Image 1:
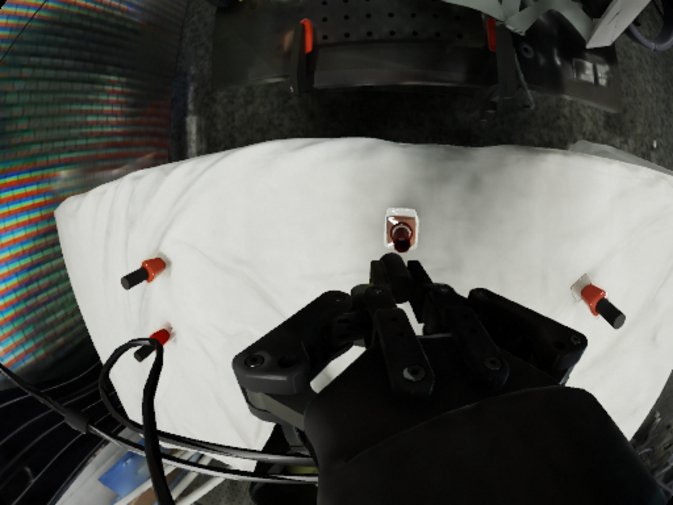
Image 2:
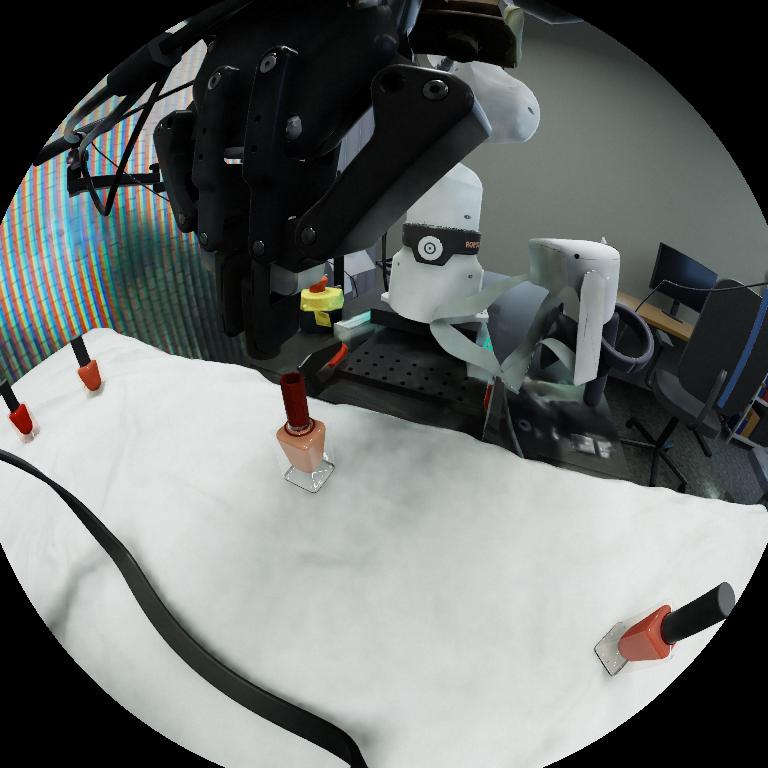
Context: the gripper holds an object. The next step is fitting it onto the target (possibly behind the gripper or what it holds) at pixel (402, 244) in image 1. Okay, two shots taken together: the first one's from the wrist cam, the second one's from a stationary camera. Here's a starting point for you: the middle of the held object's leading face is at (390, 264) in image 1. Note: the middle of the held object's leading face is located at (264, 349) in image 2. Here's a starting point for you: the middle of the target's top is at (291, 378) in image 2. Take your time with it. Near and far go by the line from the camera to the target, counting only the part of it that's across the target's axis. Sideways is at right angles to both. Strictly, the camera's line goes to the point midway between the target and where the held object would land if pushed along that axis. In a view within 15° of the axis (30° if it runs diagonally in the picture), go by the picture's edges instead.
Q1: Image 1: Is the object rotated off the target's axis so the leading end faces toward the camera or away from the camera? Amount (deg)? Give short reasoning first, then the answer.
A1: Leading end at (390, 264)
30 mm back along its center line: (399, 286)
If it were straight, that would be at (389, 283)
The difference has a component of 3.1 px away from the camera
At about 1.68 px/mm, that's 3.1 / 1.68 = 1.8 mm
Its rear end leans asin(1.8 / 30) = 3° that way, so its leading end points toward the camera
So: Toward, 3 deg
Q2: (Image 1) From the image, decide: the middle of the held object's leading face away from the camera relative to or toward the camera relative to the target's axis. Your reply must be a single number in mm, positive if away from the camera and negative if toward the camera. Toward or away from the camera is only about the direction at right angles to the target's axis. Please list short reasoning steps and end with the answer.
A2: Image 1: leading end at (390, 264), target at (402, 244)
Image 2: leading end at (264, 349), target at (291, 378)
Let g be the gap along the axis, d the offset away from image 1's camera, and s the offset to the right in image 1
s ≈ -7.4 mm
In image 1 it looks 12.6 mm out along the axis: 0.28 g + 0.96 d + 0.06 s = 12.6
In image 2 it looks 15.7 mm out along the axis: 0.84 g - 0.41 d - 0.36 s = 15.7
Solving: g = 19.4 mm, d = 7.9 mm
So: 7.9
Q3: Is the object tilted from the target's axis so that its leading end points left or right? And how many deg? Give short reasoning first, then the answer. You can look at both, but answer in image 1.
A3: Leading end at (390, 264)
30 mm back along its center line: (399, 286)
If it were straight, that would be at (389, 283)
The difference has a component of 10.6 px right
At about 1.83 px/mm, that's 10.6 / 1.83 = 5.8 mm
Its rear end leans asin(5.8 / 30) = 11° that way, so its leading end points left
So: Left, 11 deg
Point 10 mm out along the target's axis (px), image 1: (402, 248)
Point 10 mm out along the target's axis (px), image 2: (288, 361)
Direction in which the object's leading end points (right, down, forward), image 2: [-0.20, 0.72, 0.66]
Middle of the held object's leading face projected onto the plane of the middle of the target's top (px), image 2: (270, 383)
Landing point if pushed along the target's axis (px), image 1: (391, 255)
